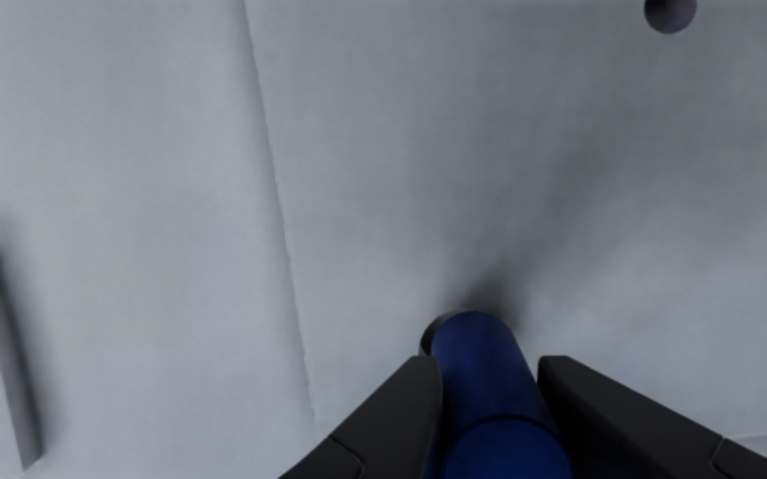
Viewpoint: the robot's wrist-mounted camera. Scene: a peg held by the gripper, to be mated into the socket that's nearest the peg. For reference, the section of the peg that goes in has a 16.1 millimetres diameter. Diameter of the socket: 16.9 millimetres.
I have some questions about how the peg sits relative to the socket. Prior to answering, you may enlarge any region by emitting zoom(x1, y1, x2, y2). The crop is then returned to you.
zoom(310, 159, 630, 479)
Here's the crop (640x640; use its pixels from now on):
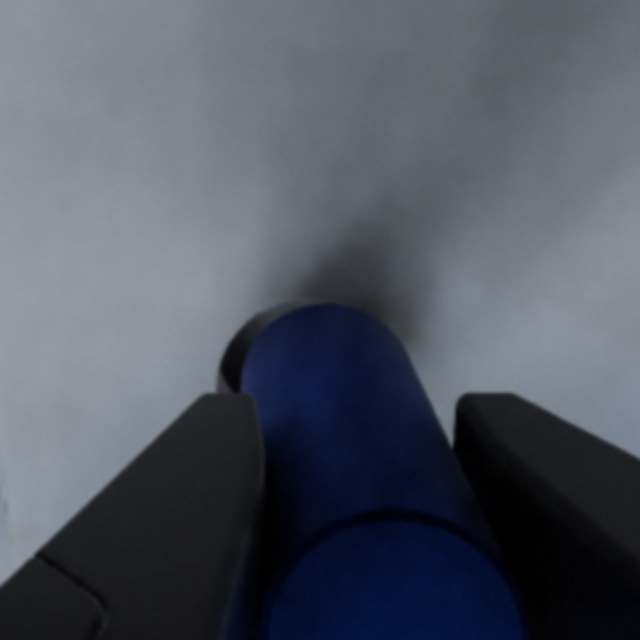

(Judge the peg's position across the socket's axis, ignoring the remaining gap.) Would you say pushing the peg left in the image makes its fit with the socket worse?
No

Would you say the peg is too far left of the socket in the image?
No

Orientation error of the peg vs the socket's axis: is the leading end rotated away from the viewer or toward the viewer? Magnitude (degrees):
1° away

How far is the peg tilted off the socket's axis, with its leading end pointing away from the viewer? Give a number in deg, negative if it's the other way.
1

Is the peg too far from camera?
No

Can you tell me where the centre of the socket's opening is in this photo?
x=306, y=386

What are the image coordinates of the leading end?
x=327, y=384

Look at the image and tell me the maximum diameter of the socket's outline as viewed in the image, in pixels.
178

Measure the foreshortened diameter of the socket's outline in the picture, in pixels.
169

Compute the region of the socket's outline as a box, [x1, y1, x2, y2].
[217, 301, 394, 470]

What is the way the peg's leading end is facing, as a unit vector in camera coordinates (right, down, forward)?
[0.04, -0.15, 0.99]

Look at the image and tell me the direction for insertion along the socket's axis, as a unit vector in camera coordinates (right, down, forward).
[0.04, -0.17, 0.98]

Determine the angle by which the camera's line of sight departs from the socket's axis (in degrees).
19

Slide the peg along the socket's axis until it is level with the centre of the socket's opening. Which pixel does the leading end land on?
x=322, y=365
